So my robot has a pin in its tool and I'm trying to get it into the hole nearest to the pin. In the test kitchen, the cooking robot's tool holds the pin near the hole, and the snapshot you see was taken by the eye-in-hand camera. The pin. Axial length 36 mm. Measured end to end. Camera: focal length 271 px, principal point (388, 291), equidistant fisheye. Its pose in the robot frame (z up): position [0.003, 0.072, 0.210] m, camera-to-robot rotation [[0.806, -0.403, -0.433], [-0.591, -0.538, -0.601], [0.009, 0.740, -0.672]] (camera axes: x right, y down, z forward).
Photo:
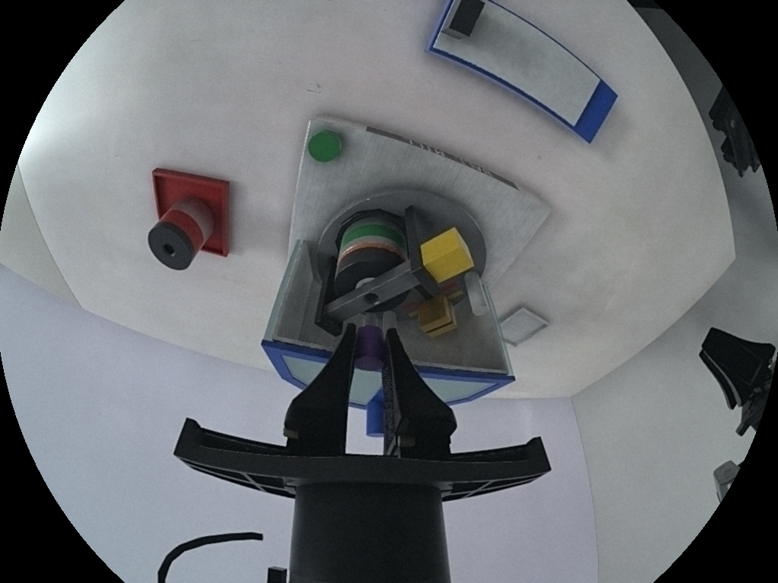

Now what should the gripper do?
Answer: Tilt the pin's back end 3 deg away from the viewer, pivoting on its leading end. Shift the pin 0.004 m toward the viewer. Then guide it straight in.
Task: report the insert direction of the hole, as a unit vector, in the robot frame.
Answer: [0.00, 0.00, -1.00]
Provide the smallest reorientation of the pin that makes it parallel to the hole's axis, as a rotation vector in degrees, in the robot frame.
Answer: [3, -2, 0]
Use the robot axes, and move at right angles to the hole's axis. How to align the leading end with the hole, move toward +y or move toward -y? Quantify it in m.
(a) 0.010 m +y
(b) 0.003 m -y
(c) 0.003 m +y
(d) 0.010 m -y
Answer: c
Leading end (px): (370, 315)
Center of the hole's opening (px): (371, 299)
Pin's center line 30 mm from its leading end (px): (369, 355)
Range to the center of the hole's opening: 17.7 cm
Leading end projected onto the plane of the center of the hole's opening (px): (371, 303)
